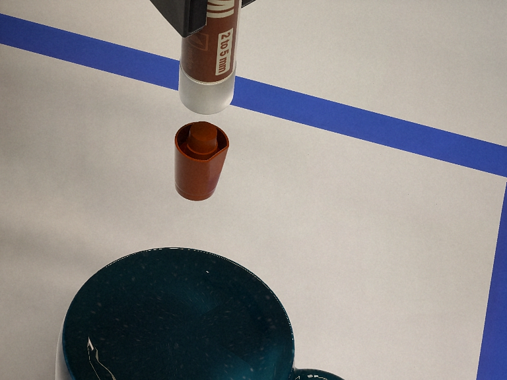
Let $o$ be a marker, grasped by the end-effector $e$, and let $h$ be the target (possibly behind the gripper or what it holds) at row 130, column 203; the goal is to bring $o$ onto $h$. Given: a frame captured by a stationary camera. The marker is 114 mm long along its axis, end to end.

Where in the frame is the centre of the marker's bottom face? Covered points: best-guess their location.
[205, 92]

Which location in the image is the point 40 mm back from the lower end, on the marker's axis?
[211, 13]

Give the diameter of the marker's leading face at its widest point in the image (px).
55 px

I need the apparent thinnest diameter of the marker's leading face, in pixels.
44 px

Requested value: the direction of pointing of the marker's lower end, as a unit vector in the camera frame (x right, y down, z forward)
[-0.07, 0.53, 0.84]

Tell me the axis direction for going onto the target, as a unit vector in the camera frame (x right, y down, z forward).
[-0.14, 0.65, 0.74]

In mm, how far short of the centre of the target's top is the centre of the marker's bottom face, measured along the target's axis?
20 mm

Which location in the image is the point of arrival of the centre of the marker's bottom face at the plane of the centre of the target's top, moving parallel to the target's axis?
[199, 135]

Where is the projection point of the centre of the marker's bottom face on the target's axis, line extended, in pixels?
[210, 88]

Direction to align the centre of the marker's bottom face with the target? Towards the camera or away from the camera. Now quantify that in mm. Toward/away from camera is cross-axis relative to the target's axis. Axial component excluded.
Away, 2 mm

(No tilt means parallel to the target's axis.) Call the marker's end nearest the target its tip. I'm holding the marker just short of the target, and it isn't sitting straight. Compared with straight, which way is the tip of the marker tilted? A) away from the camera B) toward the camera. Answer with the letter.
A

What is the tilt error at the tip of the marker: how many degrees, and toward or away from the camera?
9.4° away from the camera
